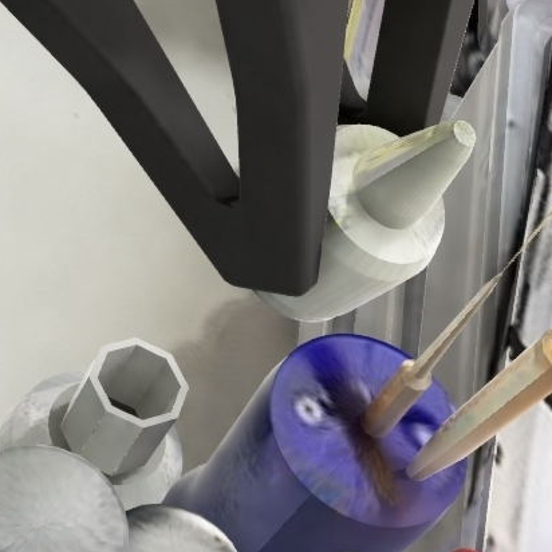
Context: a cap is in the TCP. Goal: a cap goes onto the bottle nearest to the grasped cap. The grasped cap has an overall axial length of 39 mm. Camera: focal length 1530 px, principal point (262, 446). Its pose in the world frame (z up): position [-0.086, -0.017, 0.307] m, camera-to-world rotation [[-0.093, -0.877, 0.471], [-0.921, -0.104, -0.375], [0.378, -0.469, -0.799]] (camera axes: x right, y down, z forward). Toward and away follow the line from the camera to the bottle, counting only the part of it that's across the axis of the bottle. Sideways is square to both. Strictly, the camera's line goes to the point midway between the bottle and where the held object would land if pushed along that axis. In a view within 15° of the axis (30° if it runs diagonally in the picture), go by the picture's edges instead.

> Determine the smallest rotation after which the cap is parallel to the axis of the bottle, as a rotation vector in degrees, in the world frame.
[-9, 12, 0]

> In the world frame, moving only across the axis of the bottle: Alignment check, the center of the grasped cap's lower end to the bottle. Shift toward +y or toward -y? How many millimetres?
5 mm +y

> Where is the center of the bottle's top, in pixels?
(139, 381)

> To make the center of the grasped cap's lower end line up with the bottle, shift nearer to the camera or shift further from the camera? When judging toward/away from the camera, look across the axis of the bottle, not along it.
Further

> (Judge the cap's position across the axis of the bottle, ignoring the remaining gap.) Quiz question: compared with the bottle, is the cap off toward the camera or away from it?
Toward it

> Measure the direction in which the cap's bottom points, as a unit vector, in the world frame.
[0.20, 0.16, -0.97]

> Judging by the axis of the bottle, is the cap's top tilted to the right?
Yes

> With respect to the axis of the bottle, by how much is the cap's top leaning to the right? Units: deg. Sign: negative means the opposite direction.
14

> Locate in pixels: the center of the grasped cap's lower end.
(297, 249)

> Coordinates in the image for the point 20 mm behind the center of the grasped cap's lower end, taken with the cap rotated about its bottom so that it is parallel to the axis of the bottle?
(356, 164)

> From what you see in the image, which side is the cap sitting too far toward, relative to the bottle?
The right

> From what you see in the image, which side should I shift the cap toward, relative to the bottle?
The left

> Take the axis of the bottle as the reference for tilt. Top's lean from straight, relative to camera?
5° toward the camera.

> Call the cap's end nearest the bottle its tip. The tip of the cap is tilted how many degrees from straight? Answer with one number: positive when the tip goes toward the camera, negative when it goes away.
-5°

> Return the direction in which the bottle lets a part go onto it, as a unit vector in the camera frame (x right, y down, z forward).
[-0.38, 0.47, 0.80]

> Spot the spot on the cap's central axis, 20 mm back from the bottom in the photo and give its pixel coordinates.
(379, 195)

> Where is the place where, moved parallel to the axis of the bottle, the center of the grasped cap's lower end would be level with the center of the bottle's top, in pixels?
(172, 429)
